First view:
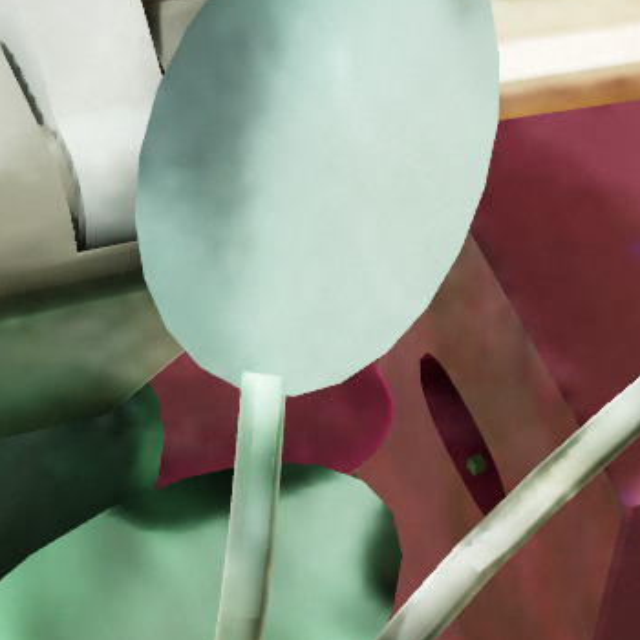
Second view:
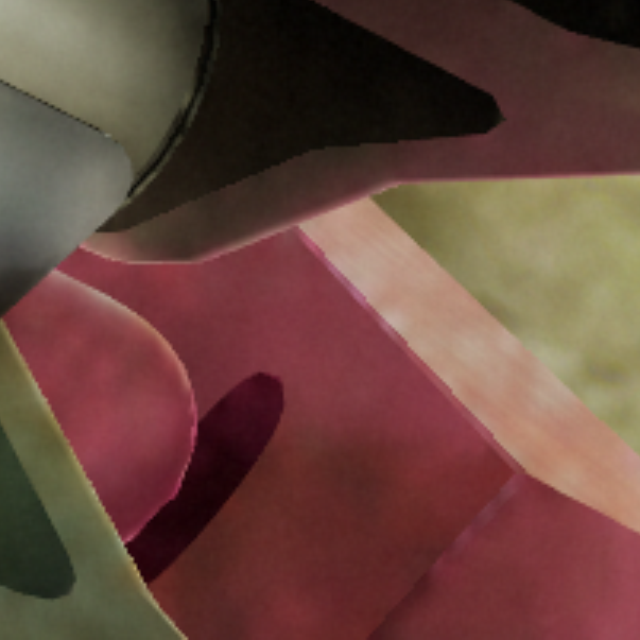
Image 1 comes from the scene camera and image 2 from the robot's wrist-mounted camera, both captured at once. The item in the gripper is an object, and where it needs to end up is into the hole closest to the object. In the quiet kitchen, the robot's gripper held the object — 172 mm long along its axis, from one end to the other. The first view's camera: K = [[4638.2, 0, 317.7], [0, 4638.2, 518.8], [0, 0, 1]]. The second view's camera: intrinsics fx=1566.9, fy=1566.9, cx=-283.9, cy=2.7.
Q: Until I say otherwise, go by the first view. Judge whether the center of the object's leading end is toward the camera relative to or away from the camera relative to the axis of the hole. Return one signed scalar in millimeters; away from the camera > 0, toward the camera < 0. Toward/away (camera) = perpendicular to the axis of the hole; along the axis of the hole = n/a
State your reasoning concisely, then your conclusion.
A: The first view: leading end at [387, 380], hole at [462, 439]
The second view: leading end at [165, 502], hole at [192, 484]
Let g be the gap along the axis, d the offset away from the first view's camera, and s the offset downward in the first view
s ≈ -7.1 mm
In the first view it looks 6.3 mm out along the axis: 0.93 g + 0.36 d = 6.3
In the second view it looks 2.2 mm across the axis (down is positive): -0.93 d + 0.38 s = 2.2
Solving: g = 8.8 mm, d = -5.3 mm
Final answer: -5.3

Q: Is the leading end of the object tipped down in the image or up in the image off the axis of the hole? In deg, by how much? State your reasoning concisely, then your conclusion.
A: Leading end at [387, 380]
20 mm back along its center line: [192, 429]
If it were straight, that would be at [194, 412]
The difference has a component of 16.5 px down in the image
At about 10.36 px/mm, that's 16.5 / 10.36 = 1.6 mm
Its tail end leans asin(1.6 / 20) = 5° that way, so its leading end points up in the image
Final answer: up, 5°

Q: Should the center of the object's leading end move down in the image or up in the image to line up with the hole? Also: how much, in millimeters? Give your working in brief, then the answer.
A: Leading end at [387, 380], hole at [462, 439]
Gap along the axis ≈ 8.8 mm
Pushed straight in, it lands at [469, 366]
Its miss has a component of 71.4 px up in the image
Scale that way ≈ 10.11 px/mm
Offset = 71.4 / 10.11 = 7.1 mm
Final answer: down, 7.1 mm

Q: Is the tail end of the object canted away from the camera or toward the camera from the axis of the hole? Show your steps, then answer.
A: Leading end at [387, 380]
20 mm back along its center line: [192, 429]
If it were straight, that would be at [194, 412]
The difference has a component of 6.9 px away from the camera
At about 3.17 px/mm, that's 6.9 / 3.17 = 2.2 mm
Its tail end leans asin(2.2 / 20) = 6° that way, so its leading end points toward the camera
Final answer: away

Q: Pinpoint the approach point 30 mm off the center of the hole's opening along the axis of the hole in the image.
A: [179, 489]

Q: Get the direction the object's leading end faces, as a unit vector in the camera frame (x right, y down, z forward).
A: [0.94, -0.25, 0.22]

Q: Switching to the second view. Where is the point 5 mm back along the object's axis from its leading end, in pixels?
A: [113, 473]

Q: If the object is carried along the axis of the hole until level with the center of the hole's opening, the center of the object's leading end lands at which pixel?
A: [250, 542]

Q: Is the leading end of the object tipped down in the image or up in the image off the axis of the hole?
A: down
